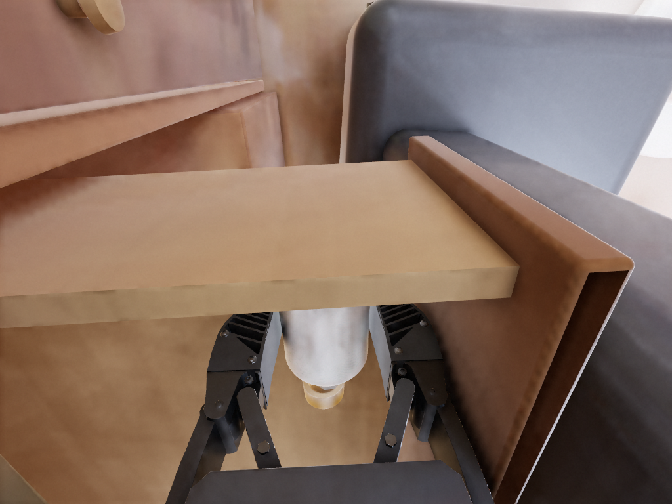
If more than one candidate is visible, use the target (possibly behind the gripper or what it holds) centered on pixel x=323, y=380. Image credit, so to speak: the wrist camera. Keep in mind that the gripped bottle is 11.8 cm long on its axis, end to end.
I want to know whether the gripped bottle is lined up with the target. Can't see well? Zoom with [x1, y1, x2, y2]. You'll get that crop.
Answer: [270, 280, 400, 410]
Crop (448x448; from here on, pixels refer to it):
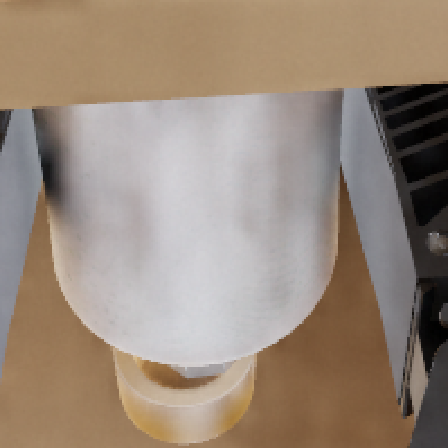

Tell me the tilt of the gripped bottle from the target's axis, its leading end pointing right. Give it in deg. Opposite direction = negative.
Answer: 0
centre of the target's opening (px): x=184, y=344
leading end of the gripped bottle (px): x=200, y=337
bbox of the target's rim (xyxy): [133, 303, 236, 389]
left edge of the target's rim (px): x=132, y=348
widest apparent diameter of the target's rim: 103 px
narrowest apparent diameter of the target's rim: 86 px
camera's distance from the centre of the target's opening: 22.6 cm
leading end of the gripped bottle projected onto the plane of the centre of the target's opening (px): x=201, y=342
